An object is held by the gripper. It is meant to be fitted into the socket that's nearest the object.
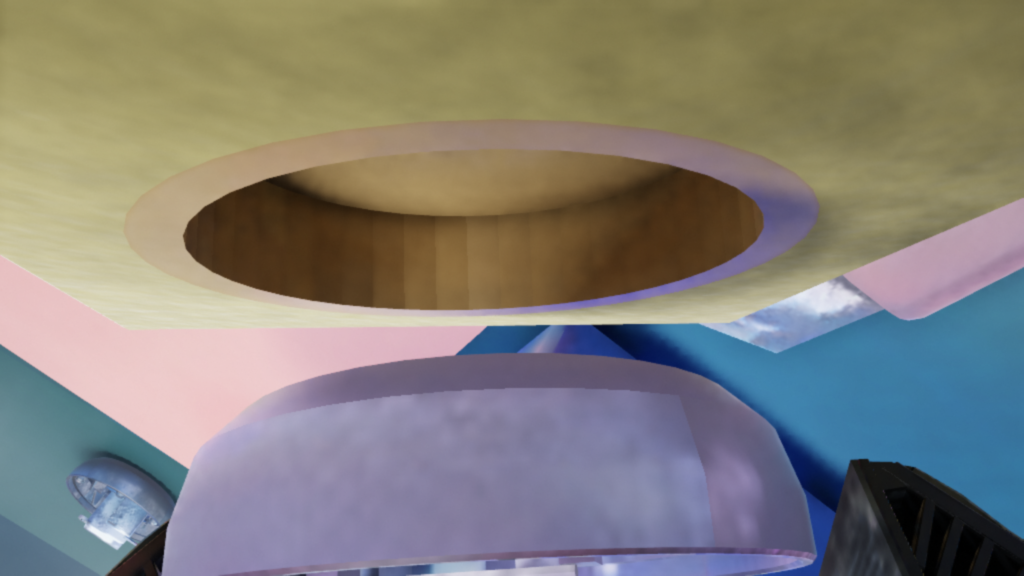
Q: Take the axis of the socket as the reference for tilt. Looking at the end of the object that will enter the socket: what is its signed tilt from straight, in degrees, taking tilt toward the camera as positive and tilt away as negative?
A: -10°
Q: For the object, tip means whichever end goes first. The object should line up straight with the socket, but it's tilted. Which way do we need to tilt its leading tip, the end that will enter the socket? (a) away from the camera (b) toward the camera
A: b
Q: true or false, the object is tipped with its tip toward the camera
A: false
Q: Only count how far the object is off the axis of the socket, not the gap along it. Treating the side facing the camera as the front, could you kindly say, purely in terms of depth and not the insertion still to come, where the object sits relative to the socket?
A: In front of it
